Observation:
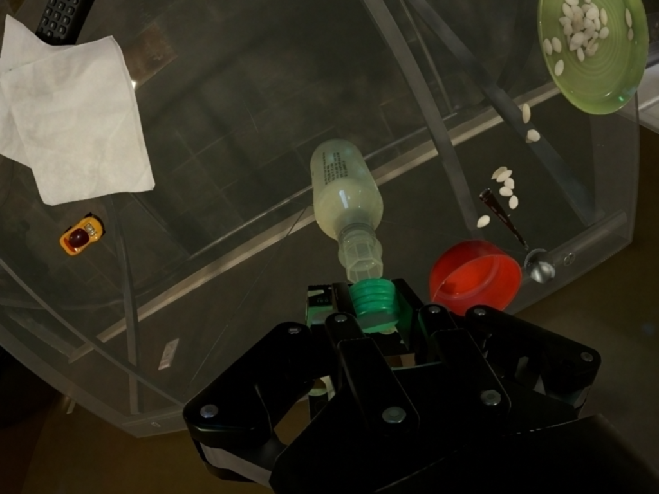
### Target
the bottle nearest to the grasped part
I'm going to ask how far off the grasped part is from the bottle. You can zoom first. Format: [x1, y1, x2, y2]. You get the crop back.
[320, 250, 430, 360]
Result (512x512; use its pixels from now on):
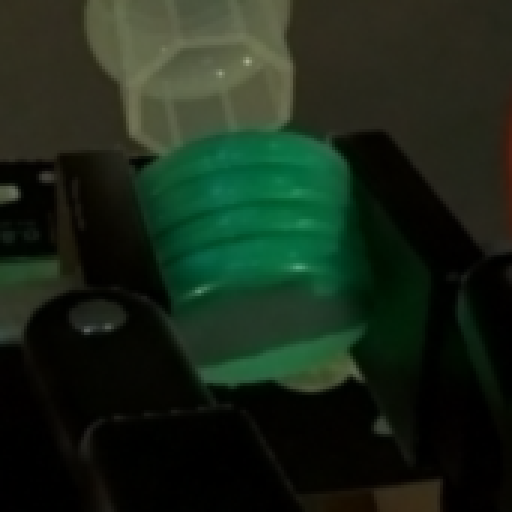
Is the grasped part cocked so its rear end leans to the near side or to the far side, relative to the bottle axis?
far side
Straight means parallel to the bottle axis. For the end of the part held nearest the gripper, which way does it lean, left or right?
left
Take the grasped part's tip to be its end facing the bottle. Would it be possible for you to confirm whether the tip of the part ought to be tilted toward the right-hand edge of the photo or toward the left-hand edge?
It ought to be tilted toward the left-hand edge.
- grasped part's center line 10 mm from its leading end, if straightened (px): (250, 258)
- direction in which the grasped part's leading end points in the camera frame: [-0.08, -0.77, 0.64]
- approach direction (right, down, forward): [-0.07, -0.58, 0.81]
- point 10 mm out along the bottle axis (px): (225, 160)
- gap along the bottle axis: 12.6 mm
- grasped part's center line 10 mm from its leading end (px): (248, 273)
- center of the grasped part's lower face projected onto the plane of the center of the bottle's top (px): (216, 117)
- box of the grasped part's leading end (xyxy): [117, 125, 351, 252]
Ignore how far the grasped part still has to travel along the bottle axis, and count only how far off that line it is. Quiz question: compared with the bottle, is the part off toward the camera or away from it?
Away from it
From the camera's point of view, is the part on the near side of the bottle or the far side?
The far side.
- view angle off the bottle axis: 41 deg
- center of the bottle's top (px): (210, 101)
